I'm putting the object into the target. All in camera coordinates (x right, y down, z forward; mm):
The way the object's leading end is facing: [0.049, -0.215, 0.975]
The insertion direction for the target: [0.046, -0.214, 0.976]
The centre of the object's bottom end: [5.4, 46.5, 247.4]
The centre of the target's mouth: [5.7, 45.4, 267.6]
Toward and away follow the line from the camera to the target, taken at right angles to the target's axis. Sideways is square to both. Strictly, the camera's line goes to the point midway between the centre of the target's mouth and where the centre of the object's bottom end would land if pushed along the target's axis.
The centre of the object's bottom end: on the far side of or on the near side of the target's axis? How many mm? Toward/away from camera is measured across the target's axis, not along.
3 mm to the near side
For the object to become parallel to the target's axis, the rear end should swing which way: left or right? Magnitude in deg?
0°
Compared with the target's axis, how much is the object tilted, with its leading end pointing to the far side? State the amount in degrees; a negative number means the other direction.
0
